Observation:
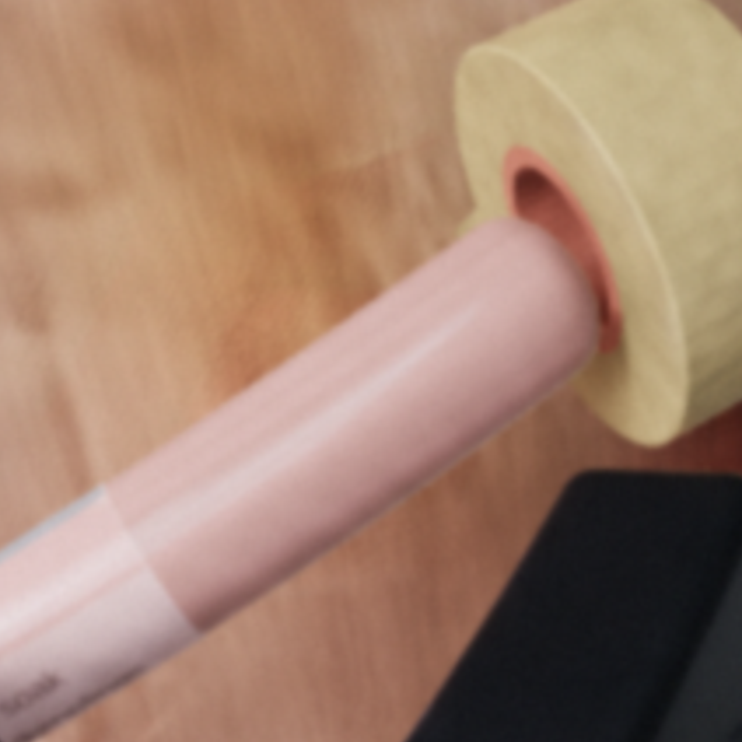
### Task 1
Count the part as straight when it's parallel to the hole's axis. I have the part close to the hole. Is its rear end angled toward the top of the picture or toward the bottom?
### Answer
Bottom

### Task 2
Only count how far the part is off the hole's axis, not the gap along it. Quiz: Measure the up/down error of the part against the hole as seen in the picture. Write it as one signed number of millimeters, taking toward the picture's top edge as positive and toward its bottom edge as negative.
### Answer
-3.4 mm

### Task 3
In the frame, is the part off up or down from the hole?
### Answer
down

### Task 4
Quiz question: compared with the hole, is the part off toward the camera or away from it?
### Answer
Toward it
